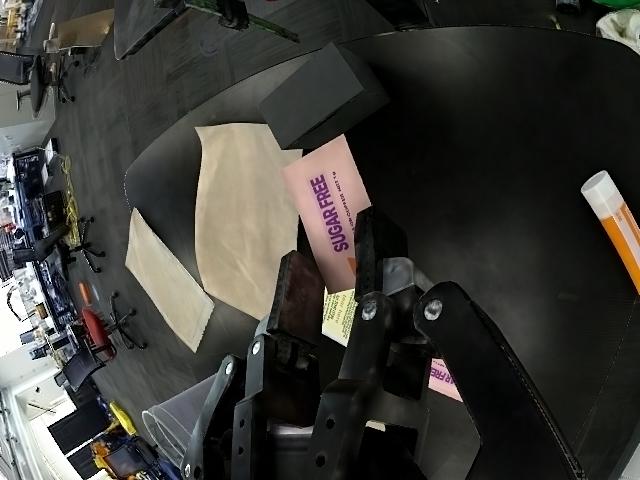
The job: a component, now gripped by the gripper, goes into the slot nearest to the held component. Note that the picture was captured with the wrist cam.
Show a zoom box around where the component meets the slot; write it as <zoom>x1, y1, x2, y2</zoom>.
<zoom>170, 40, 450, 320</zoom>
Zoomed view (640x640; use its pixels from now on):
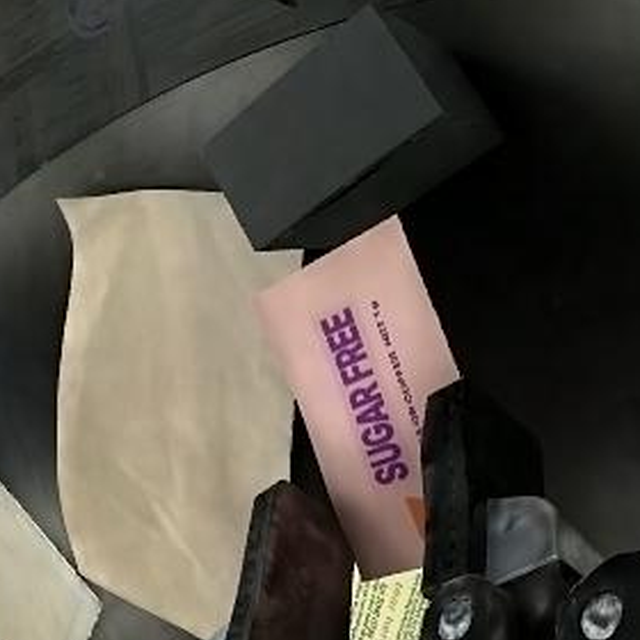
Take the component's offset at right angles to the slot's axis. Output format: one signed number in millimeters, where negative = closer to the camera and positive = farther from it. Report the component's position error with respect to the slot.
-25.4
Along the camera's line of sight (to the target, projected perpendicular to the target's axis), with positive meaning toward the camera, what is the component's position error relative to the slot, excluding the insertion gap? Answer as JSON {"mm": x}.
{"mm": 25.4}
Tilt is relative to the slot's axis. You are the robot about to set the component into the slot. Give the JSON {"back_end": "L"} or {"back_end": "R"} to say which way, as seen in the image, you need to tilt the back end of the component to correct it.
{"back_end": "R"}
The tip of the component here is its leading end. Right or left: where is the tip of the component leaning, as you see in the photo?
right
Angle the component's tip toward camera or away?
toward
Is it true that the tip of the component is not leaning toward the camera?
Yes
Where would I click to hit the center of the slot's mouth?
(351,187)
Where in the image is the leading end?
(320,256)
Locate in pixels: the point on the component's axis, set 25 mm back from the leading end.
(368,380)
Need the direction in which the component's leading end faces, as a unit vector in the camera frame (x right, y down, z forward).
[-0.35, -0.94, 0.02]
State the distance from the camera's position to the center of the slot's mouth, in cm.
16.9 cm
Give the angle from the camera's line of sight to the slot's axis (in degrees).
72
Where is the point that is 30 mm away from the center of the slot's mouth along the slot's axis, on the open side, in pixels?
(417,302)
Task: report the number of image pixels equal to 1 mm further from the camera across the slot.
1.4
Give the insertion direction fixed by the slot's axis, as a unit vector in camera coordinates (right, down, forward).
[-0.47, -0.88, 0.00]
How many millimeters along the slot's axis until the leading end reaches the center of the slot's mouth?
17.1 mm
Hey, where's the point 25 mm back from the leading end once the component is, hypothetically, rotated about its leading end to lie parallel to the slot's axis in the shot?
(385,373)
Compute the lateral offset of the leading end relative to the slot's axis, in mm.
28.3
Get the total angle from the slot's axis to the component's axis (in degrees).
8
